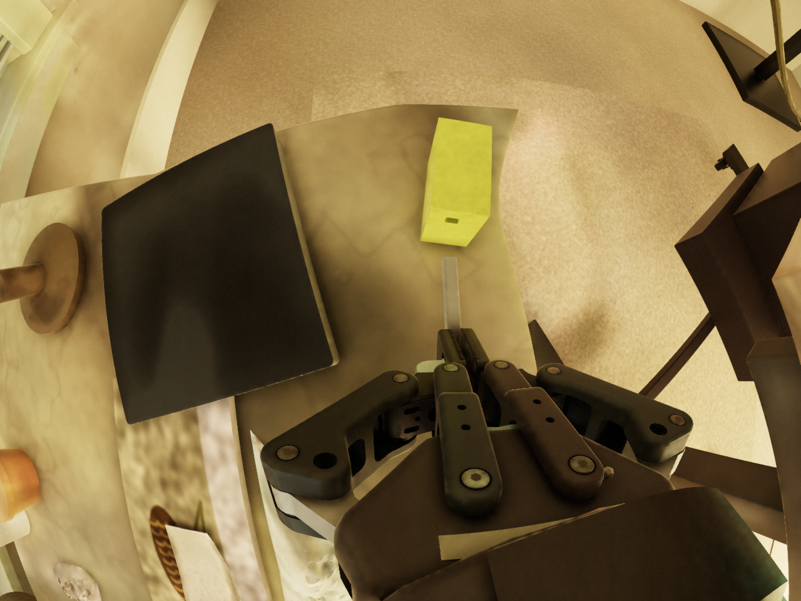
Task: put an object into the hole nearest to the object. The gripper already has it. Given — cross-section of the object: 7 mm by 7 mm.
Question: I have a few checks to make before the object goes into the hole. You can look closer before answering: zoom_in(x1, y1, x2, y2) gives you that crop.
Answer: zoom_in(380, 190, 530, 340)
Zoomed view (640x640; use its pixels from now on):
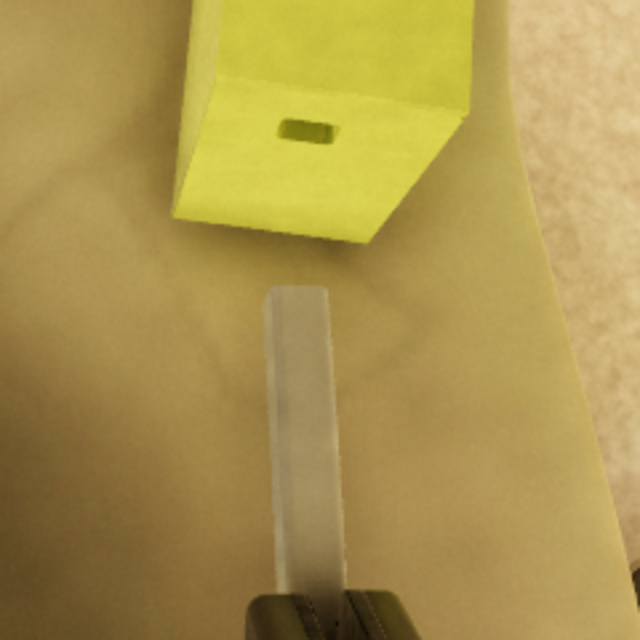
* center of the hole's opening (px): (307, 131)
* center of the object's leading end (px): (294, 297)
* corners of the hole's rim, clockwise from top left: (282, 117), (343, 125), (331, 146), (273, 137)
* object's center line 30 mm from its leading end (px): (308, 538)
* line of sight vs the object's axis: 66°
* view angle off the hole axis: 69°
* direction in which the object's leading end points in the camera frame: [-0.01, -0.95, 0.30]
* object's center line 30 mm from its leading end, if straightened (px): (271, 544)
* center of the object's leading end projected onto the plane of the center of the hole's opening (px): (309, 119)

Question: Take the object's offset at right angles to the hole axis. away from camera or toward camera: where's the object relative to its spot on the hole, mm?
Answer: toward camera, 4.5 mm

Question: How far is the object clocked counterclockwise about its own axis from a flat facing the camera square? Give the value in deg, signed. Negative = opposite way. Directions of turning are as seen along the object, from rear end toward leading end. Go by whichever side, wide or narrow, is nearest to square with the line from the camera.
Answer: -13

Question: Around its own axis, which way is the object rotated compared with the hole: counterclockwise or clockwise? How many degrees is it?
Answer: clockwise, 2°

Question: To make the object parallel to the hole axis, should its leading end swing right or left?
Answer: right

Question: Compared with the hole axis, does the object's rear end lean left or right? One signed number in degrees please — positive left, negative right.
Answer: -8

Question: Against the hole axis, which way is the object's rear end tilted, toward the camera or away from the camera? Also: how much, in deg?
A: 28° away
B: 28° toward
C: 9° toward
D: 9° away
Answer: C
